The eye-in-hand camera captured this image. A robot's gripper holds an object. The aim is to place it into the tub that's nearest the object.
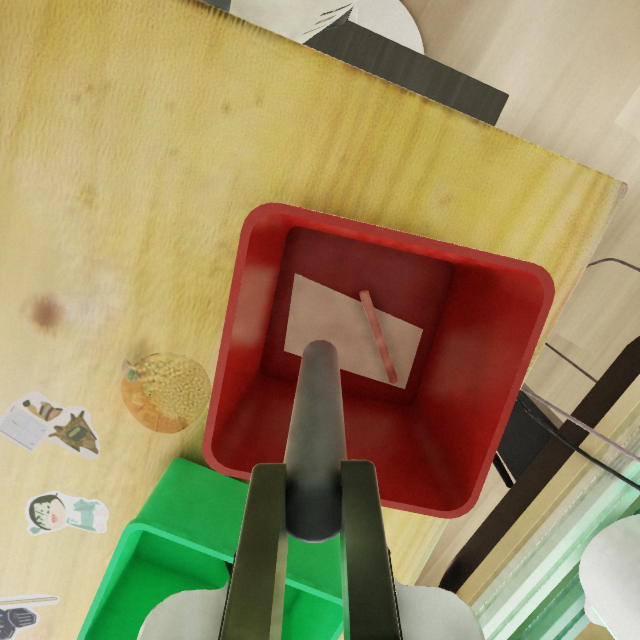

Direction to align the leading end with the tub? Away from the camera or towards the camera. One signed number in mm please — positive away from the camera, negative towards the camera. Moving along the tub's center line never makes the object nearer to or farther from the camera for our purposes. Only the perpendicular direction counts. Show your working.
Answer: Leading end at (320, 356), tub at (369, 375)
Gap along the axis ≈ 4.7 mm
Pushed straight in, it lands at (320, 352)
Its miss has a component of 27.7 px towards the camera
Scale that way ≈ 2.09 px/mm
Offset = 27.7 / 2.09 = 13.3 mm
Answer: 13.3
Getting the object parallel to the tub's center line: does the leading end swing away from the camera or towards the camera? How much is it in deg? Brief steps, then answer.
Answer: Leading end at (320, 356)
50 mm back along its center line: (318, 403)
If it were straight, that would be at (318, 408)
The difference has a component of 4.3 px towards the camera
At about 2.79 px/mm, that's 4.3 / 2.79 = 1.5 mm
Its rear end leans asin(1.5 / 50) = 2° that way, so its leading end points away from the camera
Answer: towards, 2 deg
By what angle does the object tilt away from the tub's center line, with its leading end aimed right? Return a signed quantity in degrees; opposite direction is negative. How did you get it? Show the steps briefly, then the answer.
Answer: Leading end at (320, 356)
50 mm back along its center line: (318, 403)
If it were straight, that would be at (318, 408)
The difference has a component of 0.7 px right
At about 3.04 px/mm, that's 0.7 / 3.04 = 0.2 mm
Its rear end leans asin(0.2 / 50) = 0° that way
Answer: 0
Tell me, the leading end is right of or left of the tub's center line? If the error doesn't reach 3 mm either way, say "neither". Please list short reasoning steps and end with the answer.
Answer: Leading end at (320, 356), tub at (369, 375)
Gap along the axis ≈ 4.7 mm
Pushed straight in, it lands at (320, 352)
Its miss has a component of 46.2 px left
Scale that way ≈ 2.23 px/mm
Offset = 46.2 / 2.23 = 20.7 mm
Answer: left
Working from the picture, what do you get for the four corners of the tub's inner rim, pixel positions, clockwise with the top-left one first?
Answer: (256, 206), (552, 277), (463, 515), (208, 461)
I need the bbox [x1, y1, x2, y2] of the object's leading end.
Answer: [302, 338, 338, 372]
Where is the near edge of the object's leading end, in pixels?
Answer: (318, 338)
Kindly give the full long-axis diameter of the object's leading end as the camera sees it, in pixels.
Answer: 36 px
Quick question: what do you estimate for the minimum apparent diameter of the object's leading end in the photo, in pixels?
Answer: 34 px
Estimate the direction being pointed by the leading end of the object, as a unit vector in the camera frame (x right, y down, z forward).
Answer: [0.02, -0.23, 0.97]
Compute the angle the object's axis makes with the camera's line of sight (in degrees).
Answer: 18 deg
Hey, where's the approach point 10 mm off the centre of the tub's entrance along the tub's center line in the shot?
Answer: (371, 384)
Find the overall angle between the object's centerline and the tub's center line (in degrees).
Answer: 2 deg
